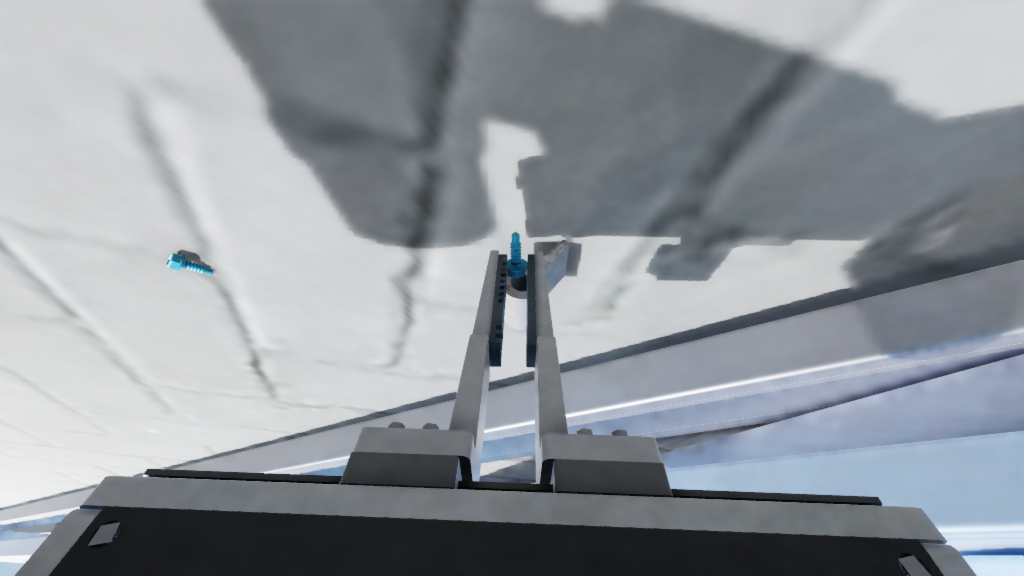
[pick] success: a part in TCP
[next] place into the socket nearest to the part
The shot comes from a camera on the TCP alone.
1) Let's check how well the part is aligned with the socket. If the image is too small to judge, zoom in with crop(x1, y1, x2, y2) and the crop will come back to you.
crop(460, 220, 560, 320)
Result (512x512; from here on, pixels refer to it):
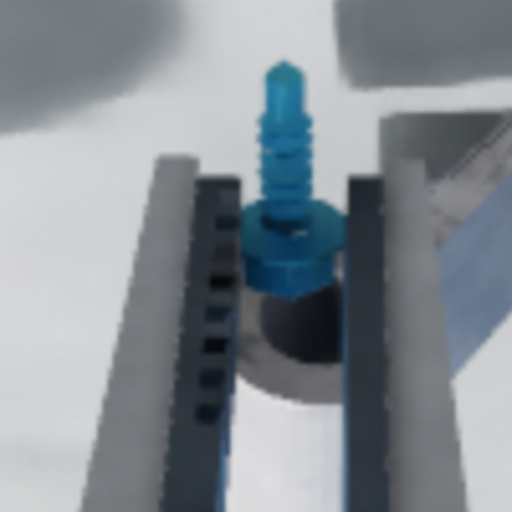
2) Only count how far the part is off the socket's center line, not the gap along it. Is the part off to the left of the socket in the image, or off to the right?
It's off to the left.
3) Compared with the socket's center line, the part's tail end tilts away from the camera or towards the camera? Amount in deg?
17° away
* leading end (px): [288, 274]
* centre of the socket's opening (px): [321, 315]
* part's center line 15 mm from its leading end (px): [285, 122]
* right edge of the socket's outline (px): [385, 315]
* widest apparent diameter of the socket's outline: 126 px
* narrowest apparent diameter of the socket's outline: 98 px
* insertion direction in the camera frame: [0.02, 0.61, 0.79]
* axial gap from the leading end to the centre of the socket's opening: 6 mm
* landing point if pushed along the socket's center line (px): [288, 320]
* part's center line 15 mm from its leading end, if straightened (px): [286, 155]
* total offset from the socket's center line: 3 mm
